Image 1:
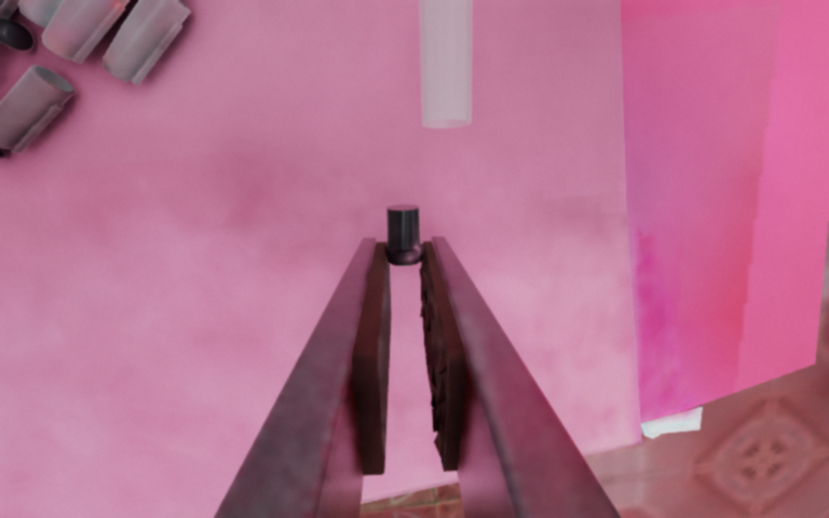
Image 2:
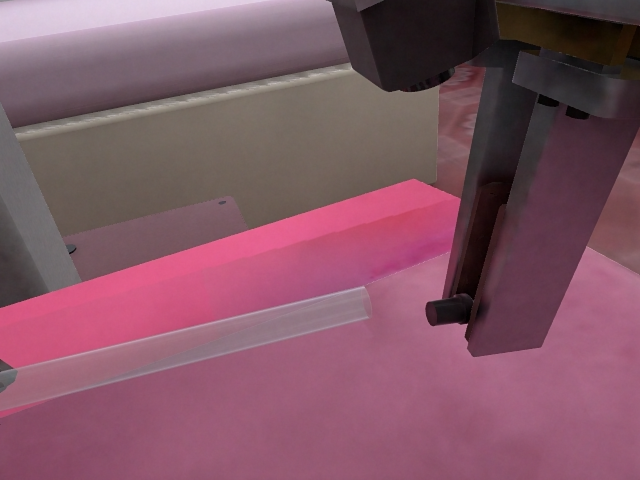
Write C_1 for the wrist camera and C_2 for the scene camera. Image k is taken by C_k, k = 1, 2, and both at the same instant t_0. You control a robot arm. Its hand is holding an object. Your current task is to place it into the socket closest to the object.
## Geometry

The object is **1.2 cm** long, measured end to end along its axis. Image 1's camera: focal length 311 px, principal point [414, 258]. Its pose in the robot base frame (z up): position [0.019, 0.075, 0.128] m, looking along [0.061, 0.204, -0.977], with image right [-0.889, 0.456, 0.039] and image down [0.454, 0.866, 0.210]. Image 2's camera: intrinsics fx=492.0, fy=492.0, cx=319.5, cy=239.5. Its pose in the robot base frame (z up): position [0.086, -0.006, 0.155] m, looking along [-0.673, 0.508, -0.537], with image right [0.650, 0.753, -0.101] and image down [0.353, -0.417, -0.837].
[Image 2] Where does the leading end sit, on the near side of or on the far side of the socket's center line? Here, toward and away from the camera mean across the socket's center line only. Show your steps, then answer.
Image 2: leading end at [431, 313], socket at [366, 302]
Image 1: leading end at [402, 207], socket at [446, 123]
Let g be the gap along the axis, d the offset away from image 2's camera, and s the offset downward in image 2
s ≈ 7.6 mm
In image 2 it looks 16.7 mm out along the axis: 0.97 g - 0.25 d + 0.01 s = 16.7
In image 1 it looks -9.3 mm across the axis (right is positive): 0.63 d - 0.78 s = -9.3
Solving: g = 15.8 mm, d = -5.4 mm
Answer: near side

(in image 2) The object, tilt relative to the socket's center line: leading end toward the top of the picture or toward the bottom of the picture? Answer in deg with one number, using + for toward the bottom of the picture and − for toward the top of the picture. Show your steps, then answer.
Leading end at [431, 313]
10 mm back along its center line: [463, 308]
If it were straight, that would be at [463, 305]
The difference has a component of 3.2 px toward the bottom of the picture
At about 3.6 px/mm, that's 3.2 / 3.6 = 0.9 mm
Its back end leans asin(0.9 / 10) = 5° that way, so its leading end points toward the top of the picture
Answer: -5

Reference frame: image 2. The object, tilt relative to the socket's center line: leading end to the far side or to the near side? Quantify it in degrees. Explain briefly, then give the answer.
Leading end at [431, 313]
10 mm back along its center line: [463, 308]
If it were straight, that would be at [463, 305]
The difference has a component of 1.0 px to the far side
At about 1.53 px/mm, that's 1.0 / 1.53 = 0.7 mm
Its back end leans asin(0.7 / 10) = 4° that way, so its leading end points to the near side
Answer: 4 deg to the near side

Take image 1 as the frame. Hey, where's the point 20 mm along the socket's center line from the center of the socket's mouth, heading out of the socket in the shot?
[447, 226]

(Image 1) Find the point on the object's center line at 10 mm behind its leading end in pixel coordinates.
[404, 252]

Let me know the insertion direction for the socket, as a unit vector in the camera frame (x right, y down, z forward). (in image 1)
[-0.04, -0.97, -0.24]

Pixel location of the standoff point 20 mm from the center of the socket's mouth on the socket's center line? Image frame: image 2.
[430, 286]

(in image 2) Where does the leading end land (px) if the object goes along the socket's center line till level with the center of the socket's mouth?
[378, 327]

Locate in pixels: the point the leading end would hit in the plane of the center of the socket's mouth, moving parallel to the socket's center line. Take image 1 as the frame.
[399, 127]
